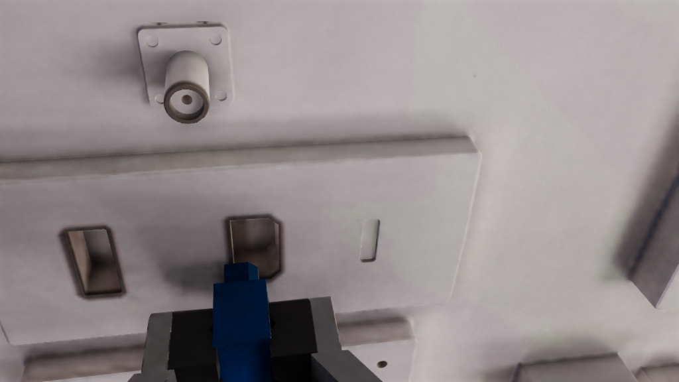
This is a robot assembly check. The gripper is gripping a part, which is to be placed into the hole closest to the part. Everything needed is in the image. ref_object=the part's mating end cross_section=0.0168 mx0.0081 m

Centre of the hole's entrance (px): (256, 250)
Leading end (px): (244, 286)
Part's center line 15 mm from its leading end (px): (246, 333)
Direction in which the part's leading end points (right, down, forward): [-0.16, -0.59, 0.79]
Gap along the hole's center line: 2 mm
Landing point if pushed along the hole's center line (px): (243, 282)
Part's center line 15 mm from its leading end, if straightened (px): (247, 333)

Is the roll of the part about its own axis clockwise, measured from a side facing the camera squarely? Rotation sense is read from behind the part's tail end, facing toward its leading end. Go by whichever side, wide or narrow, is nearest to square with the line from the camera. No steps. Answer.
No

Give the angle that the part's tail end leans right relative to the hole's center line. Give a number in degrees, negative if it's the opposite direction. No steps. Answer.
-1

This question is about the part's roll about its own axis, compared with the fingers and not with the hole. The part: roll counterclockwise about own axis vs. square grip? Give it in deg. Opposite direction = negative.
2

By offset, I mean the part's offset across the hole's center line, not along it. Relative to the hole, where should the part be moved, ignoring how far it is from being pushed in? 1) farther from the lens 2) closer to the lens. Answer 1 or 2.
2
